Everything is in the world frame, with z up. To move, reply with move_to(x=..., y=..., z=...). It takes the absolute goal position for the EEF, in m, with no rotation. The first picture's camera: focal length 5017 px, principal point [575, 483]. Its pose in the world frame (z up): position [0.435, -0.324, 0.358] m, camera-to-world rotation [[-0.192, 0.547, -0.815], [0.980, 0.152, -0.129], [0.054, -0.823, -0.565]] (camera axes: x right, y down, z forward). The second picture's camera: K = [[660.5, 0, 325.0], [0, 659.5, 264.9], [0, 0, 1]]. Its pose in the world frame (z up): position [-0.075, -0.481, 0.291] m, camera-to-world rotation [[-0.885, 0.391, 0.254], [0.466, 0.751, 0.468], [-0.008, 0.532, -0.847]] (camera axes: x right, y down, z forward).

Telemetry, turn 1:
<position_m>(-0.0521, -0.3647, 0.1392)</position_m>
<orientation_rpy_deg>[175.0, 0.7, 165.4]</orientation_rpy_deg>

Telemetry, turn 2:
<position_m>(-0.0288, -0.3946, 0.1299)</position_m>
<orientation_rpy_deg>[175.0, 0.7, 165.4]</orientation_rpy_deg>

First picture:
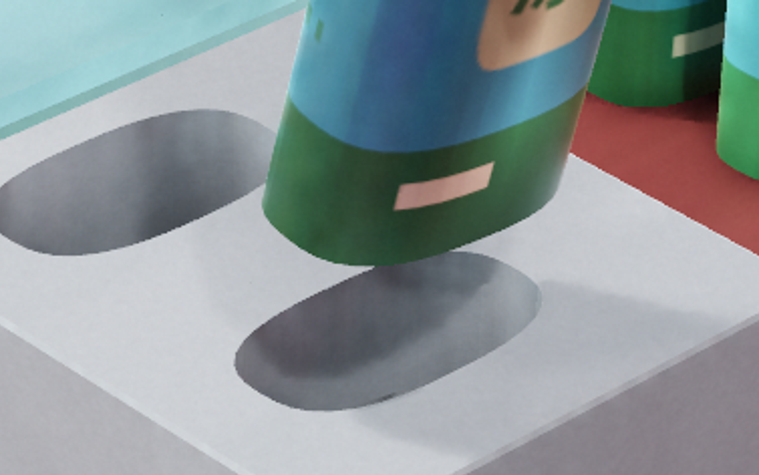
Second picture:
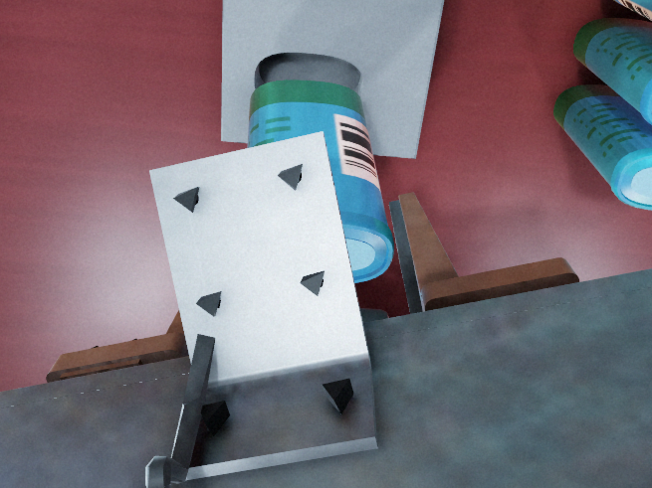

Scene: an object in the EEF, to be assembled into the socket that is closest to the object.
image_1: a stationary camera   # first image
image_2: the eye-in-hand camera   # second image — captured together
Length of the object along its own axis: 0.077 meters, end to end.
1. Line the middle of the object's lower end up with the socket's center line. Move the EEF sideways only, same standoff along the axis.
move_to(x=-0.0302, y=-0.3969, z=0.1299)
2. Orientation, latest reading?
[175.0, 0.7, 165.4]
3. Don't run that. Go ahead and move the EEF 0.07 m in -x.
move_to(x=-0.0988, y=-0.3946, z=0.1299)
